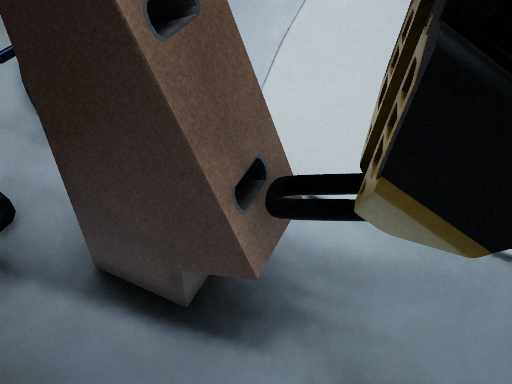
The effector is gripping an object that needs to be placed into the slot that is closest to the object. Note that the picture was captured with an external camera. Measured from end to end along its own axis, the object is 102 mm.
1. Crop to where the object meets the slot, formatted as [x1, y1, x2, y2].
[190, 120, 370, 300]
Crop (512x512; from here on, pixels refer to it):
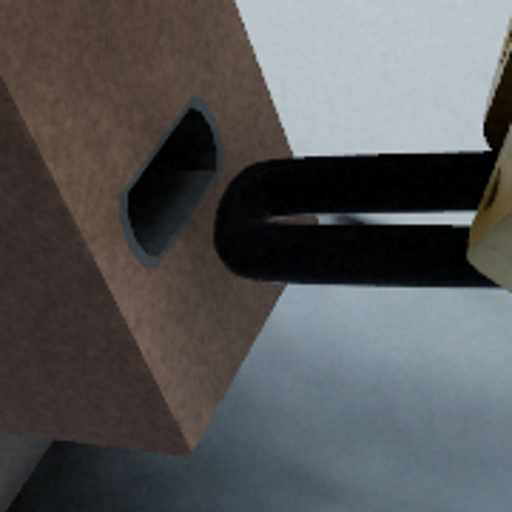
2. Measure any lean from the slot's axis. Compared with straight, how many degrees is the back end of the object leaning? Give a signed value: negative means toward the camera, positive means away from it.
+16°
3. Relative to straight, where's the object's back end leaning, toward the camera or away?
It's leaning away from the camera.
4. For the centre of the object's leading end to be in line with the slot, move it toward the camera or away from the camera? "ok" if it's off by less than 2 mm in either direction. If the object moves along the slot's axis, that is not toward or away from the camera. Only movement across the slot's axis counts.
toward
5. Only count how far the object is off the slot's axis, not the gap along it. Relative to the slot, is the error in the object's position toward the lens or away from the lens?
Away from the lens
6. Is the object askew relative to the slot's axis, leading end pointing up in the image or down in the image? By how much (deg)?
1° down
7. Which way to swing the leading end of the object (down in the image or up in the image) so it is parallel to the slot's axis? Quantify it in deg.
1° up
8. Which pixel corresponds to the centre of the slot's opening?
(174, 180)
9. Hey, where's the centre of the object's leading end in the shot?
(217, 220)
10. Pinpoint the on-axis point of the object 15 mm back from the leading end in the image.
(330, 219)
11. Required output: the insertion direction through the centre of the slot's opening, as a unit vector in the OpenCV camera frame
[-0.84, -0.01, 0.55]
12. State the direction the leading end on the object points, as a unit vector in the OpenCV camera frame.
[-0.96, 0.01, 0.29]
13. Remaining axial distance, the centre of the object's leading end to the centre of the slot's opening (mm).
4 mm
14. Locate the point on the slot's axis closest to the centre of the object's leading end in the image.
(201, 180)
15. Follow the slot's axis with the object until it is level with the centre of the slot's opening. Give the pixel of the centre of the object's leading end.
(190, 219)
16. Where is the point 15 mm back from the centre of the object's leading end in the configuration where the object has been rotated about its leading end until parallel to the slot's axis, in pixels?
(319, 221)
